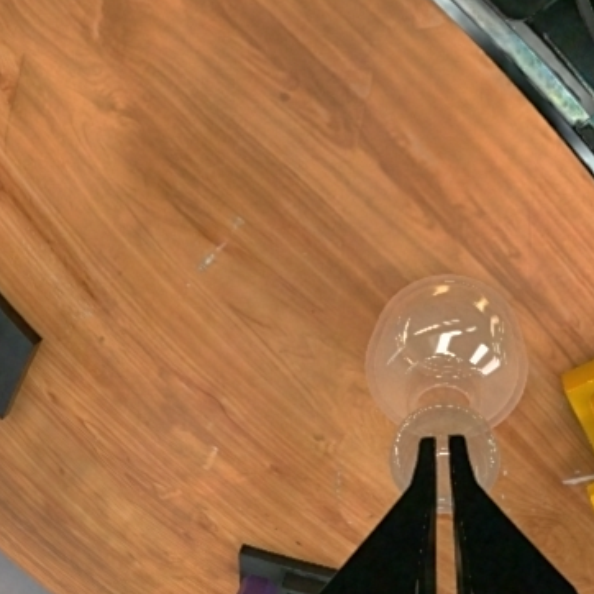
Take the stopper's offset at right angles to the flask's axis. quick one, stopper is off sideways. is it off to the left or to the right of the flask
to the right
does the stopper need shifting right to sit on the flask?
no
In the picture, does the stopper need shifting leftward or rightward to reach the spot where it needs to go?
It needs shifting leftward.
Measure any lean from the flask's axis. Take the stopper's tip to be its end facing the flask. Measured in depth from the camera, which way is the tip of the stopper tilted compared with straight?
Away from the camera
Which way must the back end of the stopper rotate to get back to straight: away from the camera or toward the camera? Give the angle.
Away from the camera, 24.5°
